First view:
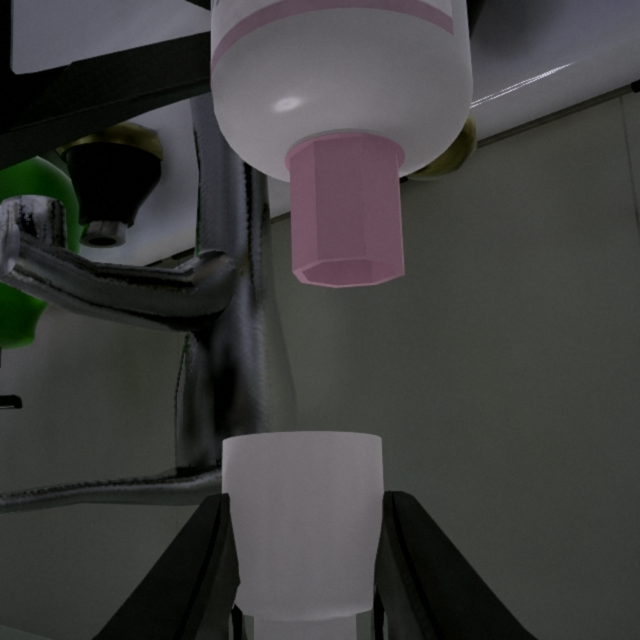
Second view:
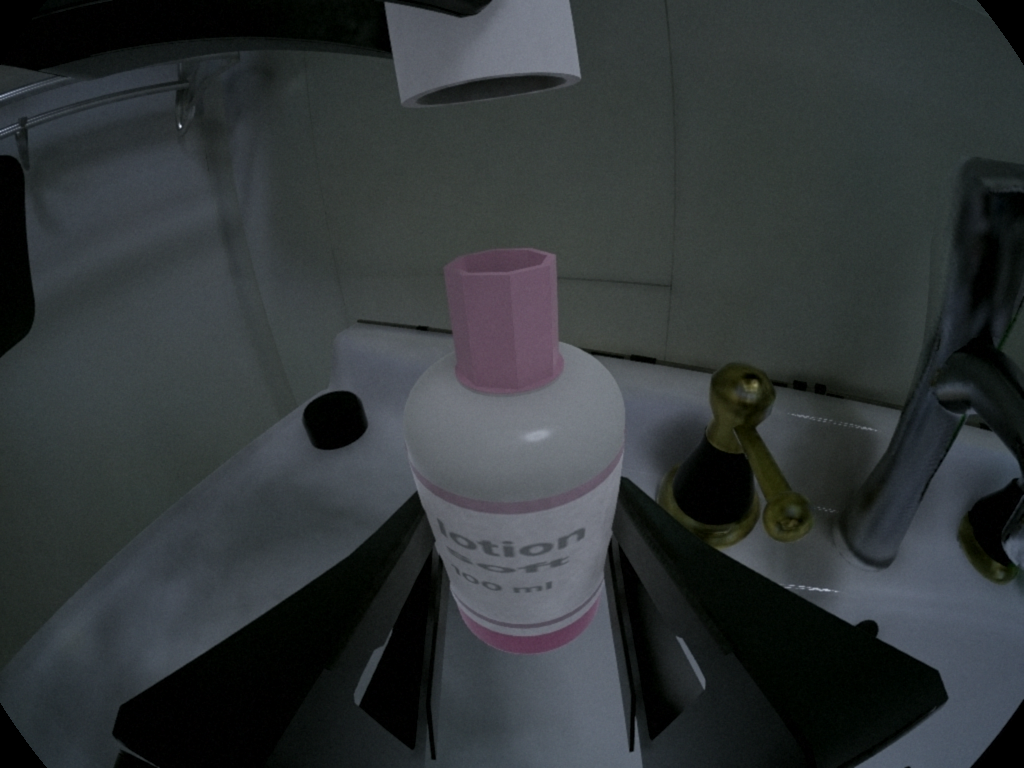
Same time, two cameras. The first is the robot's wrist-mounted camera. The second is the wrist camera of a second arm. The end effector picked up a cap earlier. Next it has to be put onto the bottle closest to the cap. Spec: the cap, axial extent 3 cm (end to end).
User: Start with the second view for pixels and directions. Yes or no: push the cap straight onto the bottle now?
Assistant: No. Tilt the cap's tail end 3.6° right and 2.0° away from the camera, pivoting on its leading end. Shift the cap 0.0009 m left and 0.0085 m away from the camera. Then push it straight on.

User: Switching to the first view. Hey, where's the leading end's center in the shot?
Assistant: x=302, y=440

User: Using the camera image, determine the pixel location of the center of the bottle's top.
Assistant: x=349, y=273

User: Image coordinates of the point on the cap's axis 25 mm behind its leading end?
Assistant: x=305, y=621

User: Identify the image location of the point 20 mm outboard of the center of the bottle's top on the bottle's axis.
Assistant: x=355, y=398

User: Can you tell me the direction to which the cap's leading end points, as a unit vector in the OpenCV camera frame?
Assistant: [-0.02, -0.96, 0.28]

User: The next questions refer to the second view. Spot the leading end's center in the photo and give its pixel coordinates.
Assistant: x=491, y=90

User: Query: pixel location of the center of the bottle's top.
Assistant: x=499, y=259

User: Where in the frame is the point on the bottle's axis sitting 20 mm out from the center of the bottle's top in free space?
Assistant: x=488, y=138

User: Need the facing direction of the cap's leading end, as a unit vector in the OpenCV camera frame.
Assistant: [0.14, 0.83, 0.54]

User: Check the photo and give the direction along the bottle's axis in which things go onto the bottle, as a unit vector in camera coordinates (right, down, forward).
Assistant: [0.08, 0.86, 0.51]

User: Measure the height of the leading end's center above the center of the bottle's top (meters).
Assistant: 0.0263 m

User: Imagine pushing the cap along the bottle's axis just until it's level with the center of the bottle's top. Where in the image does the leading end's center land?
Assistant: x=506, y=273

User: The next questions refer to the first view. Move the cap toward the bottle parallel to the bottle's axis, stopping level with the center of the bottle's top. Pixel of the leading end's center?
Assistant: x=297, y=271

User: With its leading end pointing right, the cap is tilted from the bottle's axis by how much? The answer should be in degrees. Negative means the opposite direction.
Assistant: 0.7

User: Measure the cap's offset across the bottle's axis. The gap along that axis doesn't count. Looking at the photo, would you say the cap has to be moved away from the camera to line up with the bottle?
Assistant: Yes
